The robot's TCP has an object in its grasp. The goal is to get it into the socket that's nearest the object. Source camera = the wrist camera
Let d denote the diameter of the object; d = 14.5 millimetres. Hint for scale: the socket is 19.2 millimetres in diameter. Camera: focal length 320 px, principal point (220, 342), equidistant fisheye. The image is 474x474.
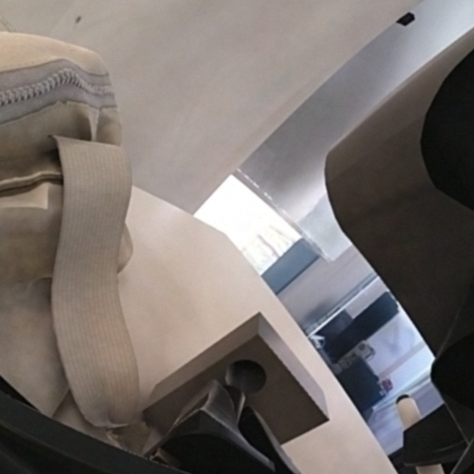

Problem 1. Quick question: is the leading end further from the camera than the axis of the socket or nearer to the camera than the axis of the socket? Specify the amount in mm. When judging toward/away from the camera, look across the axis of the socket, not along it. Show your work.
Leading end at (229, 396), socket at (245, 377)
Gap along the axis ≈ 3.5 mm
Pushed straight in, it lands at (230, 391)
Its miss has a component of 16.5 px further from the camera
Scale that way ≈ 1.72 px/mm
Offset = 16.5 / 1.72 = 9.6 mm
Answer: Further, 9.6 mm

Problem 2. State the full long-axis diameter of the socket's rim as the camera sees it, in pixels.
41 px

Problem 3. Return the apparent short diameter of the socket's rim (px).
34 px

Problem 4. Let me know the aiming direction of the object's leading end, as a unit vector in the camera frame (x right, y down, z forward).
[0.23, -0.55, 0.80]

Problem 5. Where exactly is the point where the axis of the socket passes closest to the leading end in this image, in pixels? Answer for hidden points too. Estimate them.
(245, 381)
